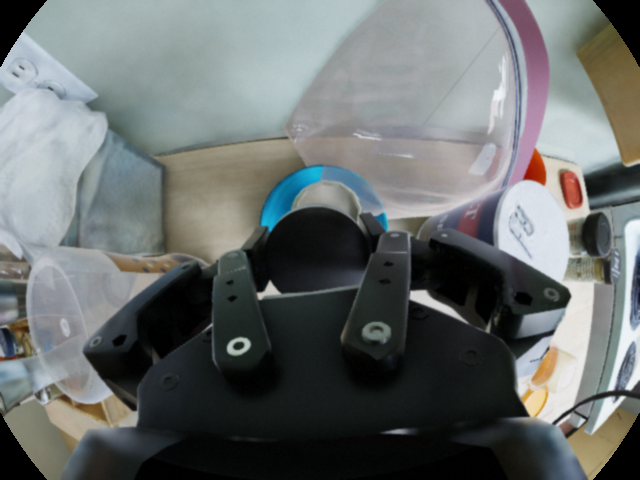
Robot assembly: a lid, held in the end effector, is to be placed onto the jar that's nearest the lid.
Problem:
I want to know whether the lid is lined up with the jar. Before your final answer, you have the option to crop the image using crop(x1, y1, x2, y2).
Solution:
crop(210, 160, 440, 390)
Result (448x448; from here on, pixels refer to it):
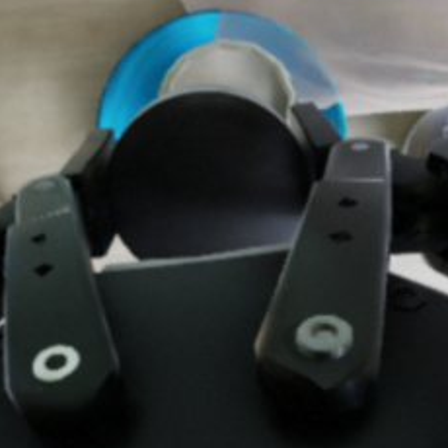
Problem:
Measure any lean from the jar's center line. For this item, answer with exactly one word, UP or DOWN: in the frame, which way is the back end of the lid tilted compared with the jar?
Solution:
DOWN
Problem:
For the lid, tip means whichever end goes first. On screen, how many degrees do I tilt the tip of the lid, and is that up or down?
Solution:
20°, down
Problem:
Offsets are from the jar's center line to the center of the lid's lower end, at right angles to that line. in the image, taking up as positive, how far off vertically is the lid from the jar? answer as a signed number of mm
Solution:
-26 mm
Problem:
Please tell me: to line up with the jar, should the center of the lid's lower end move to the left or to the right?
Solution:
Right
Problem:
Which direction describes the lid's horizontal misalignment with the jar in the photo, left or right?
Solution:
Left
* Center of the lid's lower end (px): (208, 179)
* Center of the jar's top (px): (229, 102)
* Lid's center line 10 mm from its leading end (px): (207, 192)
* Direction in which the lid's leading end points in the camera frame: [0.00, -0.26, 0.97]
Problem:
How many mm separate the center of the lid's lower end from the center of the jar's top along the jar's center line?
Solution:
Can't tell exactly from nearly end-on: probably 17 to 34 mm. A look from the side would settle it.
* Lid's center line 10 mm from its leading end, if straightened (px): (207, 178)
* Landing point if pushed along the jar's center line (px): (208, 182)
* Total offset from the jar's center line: 27 mm
